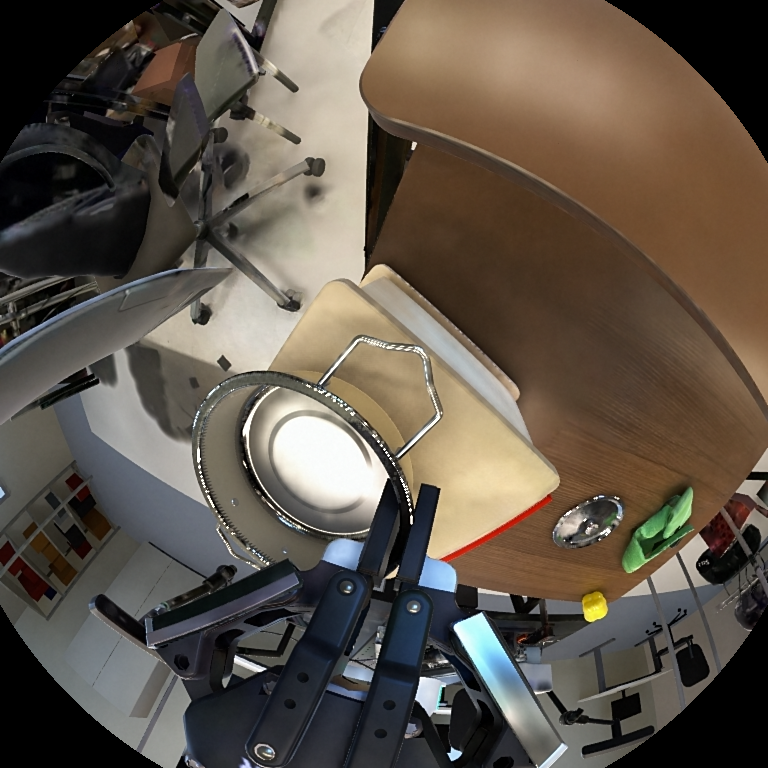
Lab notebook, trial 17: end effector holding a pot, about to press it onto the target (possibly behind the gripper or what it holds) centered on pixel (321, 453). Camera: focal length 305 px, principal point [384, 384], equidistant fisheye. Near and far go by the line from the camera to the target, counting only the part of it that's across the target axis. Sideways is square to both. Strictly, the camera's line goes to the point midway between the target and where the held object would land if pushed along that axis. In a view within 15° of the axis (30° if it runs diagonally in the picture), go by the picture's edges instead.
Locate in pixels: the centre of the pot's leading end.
[317, 465]

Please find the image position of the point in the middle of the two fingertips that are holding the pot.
[413, 496]

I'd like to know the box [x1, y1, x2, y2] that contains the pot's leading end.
[244, 373, 410, 537]

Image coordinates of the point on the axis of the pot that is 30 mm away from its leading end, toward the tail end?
[284, 499]

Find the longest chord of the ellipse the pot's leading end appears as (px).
184 px

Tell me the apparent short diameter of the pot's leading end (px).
144 px

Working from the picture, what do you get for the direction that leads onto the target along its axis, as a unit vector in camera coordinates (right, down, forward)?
[0.17, -0.42, 0.89]

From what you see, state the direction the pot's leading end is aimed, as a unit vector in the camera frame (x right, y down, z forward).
[0.25, -0.22, 0.94]

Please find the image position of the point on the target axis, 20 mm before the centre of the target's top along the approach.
[306, 480]

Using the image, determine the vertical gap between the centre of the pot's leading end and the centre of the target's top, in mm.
13.4 mm

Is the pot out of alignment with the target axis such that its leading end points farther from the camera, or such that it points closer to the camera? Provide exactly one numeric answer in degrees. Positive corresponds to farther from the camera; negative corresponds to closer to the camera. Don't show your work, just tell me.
+8

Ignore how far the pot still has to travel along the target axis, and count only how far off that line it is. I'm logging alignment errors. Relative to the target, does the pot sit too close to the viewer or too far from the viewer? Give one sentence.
It sits too close to the viewer.

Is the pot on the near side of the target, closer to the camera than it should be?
Yes

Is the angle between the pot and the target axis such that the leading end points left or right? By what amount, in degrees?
right, 10 degrees

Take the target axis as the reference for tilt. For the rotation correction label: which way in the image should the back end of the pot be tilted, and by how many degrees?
Right, 10°

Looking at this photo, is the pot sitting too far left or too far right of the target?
It's sitting too far right.

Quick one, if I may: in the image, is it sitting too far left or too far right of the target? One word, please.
right
